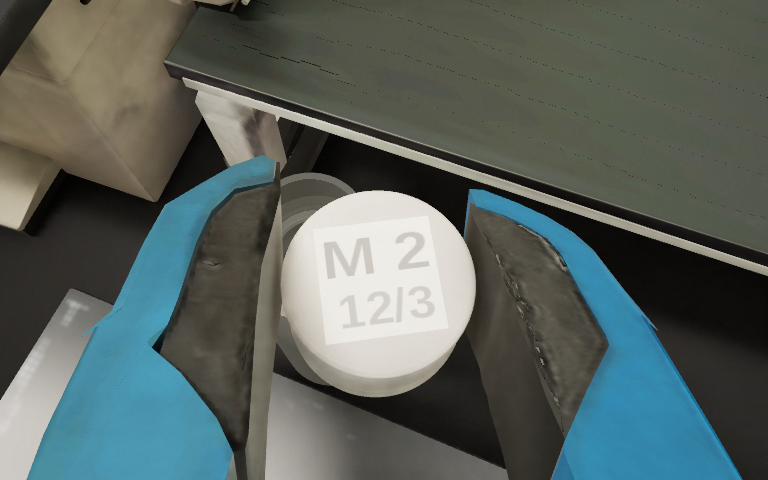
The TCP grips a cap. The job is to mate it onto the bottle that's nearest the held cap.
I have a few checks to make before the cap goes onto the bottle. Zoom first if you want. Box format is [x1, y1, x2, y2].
[160, 30, 610, 480]
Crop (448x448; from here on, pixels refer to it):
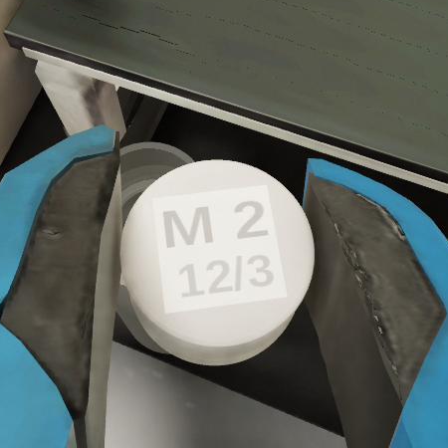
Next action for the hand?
Shift the cap 1.52 cm to the left and 3.19 cm further from the camera. Then slide it straight on.
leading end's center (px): [214, 278]
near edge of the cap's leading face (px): [226, 364]
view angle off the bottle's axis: 23 deg
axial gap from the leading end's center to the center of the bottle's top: 1.94 cm
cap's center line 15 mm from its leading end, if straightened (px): [216, 261]
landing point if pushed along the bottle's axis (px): [213, 295]
